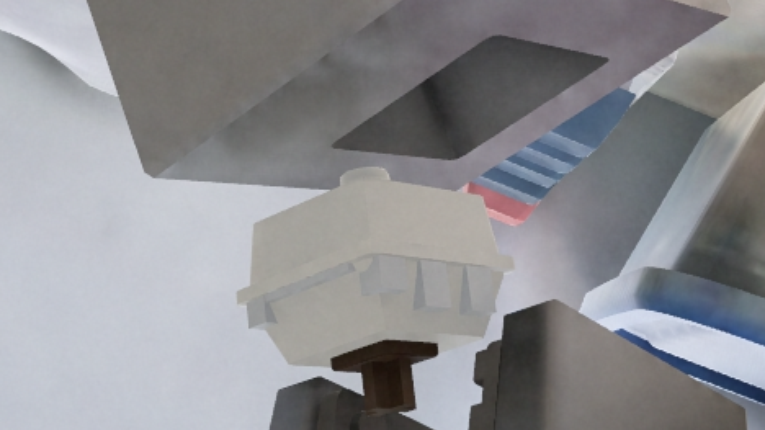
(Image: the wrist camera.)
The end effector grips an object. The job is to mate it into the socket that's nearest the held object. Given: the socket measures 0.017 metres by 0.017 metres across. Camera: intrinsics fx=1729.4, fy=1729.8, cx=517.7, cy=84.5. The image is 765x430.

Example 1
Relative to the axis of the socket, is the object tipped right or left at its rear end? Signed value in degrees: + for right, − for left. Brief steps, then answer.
Leading end at [364, 173]
10 mm back along its center line: [378, 300]
If it were straight, that would be at [409, 291]
The difference has a component of 32.5 px left
At about 13.5 px/mm, that's 32.5 / 13.5 = 2.4 mm
Its rear end leans asin(2.4 / 10) = 14° that way, so its leading end points right
So: -14
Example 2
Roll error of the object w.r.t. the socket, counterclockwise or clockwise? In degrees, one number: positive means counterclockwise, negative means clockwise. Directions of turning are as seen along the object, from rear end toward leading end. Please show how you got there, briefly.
Across its leading end, its midline runs from [346, 170] to [382, 176]
Matched to the socket, that would run from [348, 169] to [379, 177]
So it's rolled about 7° counterclockwise
So: 7
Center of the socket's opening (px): [473, 102]
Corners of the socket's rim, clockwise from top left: [326, 147], [493, 33], [613, 58], [456, 160]
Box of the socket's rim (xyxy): [326, 33, 613, 160]
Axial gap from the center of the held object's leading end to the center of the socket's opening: 2.2 mm
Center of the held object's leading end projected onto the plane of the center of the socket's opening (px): [354, 147]
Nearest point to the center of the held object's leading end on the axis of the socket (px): [483, 127]
